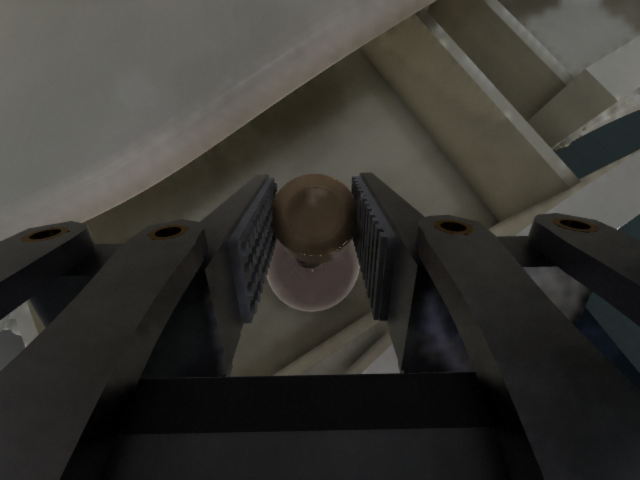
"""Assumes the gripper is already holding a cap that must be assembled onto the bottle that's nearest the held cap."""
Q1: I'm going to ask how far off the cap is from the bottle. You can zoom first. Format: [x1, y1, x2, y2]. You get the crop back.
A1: [250, 170, 390, 310]
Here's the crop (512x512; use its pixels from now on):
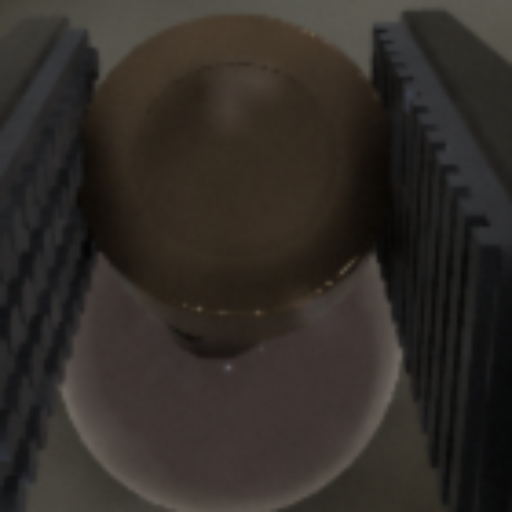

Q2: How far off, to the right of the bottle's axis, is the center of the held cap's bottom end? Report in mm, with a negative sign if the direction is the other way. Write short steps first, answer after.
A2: Bottom at (238, 204), bottle at (208, 270)
Gap along the axis ≈ 59.2 mm
Pushed straight on, it lands at (252, 306)
Its miss has a component of 45.0 px to the right
Scale that way ≈ 6.24 px/mm
Offset = 45.0 / 6.24 = 7.2 mm
Final answer: +7.2

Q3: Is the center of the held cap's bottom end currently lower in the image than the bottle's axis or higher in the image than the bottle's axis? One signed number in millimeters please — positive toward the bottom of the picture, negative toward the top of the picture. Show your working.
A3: Bottom at (238, 204), bottle at (208, 270)
Gap along the axis ≈ 59.2 mm
Pushed straight on, it lands at (252, 306)
Its miss has a component of 35.9 px toward the bottom of the picture
Scale that way ≈ 6.13 px/mm
Offset = 35.9 / 6.13 = 5.9 mm
Final answer: +5.9

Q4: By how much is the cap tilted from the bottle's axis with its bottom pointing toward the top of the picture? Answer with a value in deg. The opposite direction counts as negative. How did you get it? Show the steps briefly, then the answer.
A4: Bottom at (238, 204)
10 mm back along its center line: (236, 173)
If it were straight, that would be at (234, 175)
The difference has a component of 1.6 px toward the top of the picture
At about 10.18 px/mm, that's 1.6 / 10.18 = 0.2 mm
Its top leans asin(0.2 / 10) = 1° that way, so its bottom points toward the bottom of the picture
Final answer: -1

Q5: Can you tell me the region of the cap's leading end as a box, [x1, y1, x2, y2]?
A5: [98, 74, 379, 344]

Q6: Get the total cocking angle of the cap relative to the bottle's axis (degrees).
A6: 1
